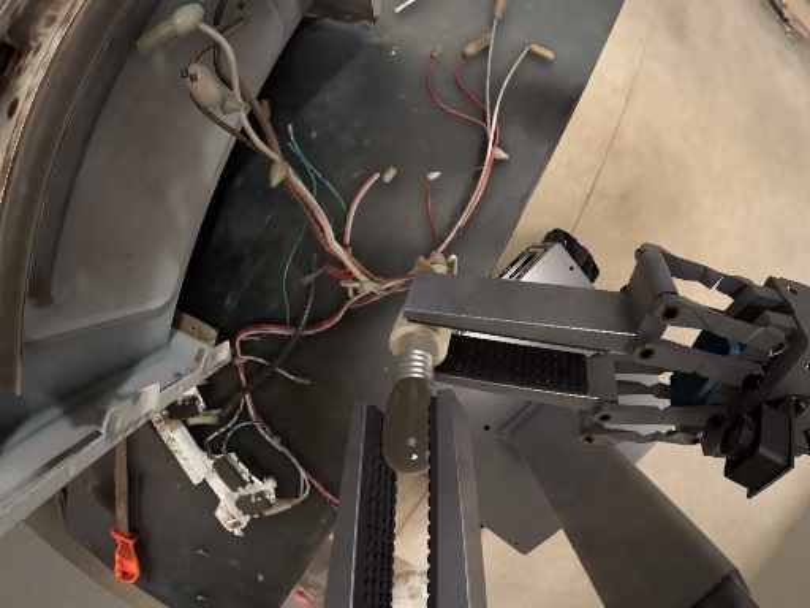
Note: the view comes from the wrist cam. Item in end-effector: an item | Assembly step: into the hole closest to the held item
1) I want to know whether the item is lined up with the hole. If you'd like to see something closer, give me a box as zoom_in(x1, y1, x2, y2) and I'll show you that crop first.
zoom_in(280, 290, 500, 510)
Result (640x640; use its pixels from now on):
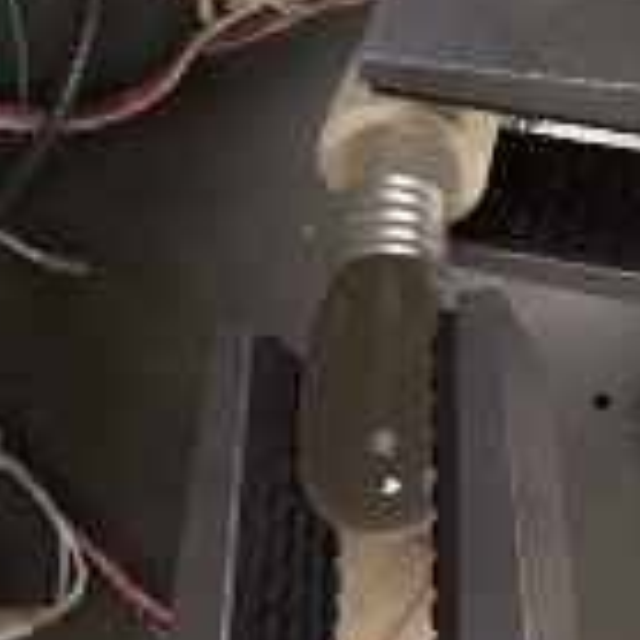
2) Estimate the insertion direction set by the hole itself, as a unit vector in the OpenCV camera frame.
[0.24, -0.60, 0.76]
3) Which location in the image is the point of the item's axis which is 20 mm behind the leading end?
(386, 315)
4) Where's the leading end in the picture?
(392, 173)
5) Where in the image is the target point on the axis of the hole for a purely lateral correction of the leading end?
(395, 185)
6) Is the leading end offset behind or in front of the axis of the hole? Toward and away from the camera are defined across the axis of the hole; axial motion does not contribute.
in front
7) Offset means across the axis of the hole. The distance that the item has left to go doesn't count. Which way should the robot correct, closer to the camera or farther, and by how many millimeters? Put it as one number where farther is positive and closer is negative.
+1.8 mm
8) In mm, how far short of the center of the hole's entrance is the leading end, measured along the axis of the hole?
2.4 mm
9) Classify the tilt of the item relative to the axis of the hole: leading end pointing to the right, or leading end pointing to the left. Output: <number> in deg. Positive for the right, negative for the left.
-12
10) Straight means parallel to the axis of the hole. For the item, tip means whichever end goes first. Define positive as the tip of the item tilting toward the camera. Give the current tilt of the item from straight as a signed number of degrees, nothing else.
5
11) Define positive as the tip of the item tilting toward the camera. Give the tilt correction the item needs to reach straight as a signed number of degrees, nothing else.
-5
